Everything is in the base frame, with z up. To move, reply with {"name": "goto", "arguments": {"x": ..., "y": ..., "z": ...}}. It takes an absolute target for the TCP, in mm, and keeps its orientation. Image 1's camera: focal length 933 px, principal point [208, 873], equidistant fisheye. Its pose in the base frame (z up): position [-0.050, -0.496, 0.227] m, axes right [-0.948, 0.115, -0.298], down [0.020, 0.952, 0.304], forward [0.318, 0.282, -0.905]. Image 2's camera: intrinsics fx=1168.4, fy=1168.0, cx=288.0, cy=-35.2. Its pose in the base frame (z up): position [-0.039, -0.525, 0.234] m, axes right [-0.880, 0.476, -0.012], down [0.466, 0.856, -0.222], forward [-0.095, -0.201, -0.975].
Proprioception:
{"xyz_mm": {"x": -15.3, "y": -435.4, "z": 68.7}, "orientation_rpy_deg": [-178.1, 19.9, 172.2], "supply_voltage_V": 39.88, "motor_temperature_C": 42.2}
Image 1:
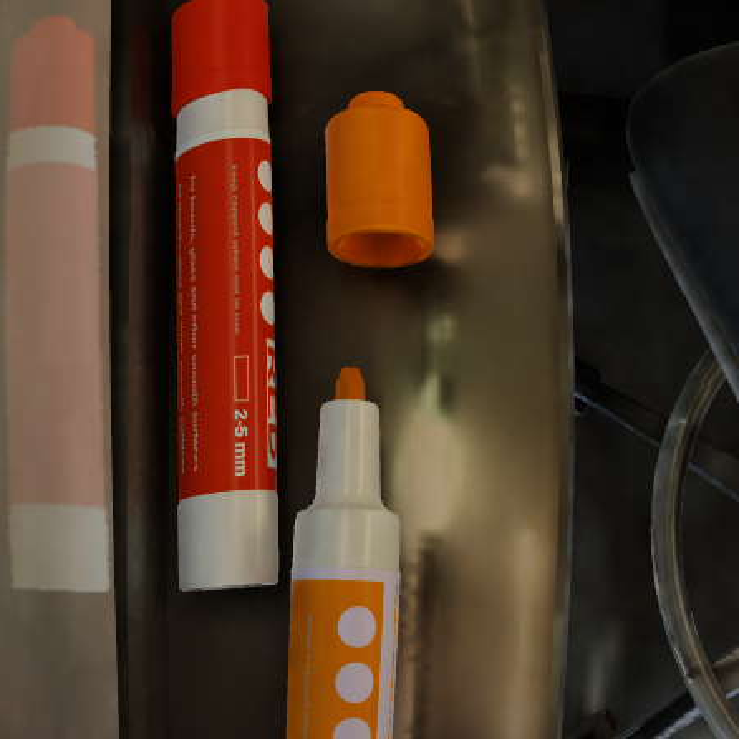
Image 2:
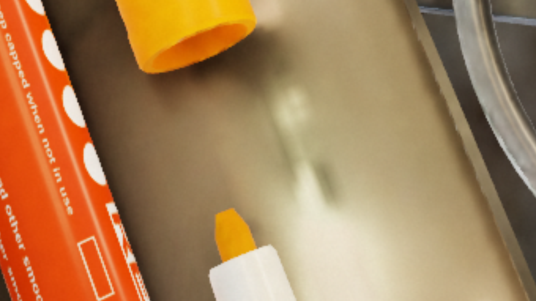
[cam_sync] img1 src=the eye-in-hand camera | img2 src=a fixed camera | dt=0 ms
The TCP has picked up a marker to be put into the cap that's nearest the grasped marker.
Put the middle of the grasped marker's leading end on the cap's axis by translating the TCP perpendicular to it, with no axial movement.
{"name": "goto", "arguments": {"x": -20.5, "y": -434.7, "z": 64.9}}

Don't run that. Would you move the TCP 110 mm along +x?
{"name": "goto", "arguments": {"x": 94.7, "y": -435.4, "z": 68.7}}
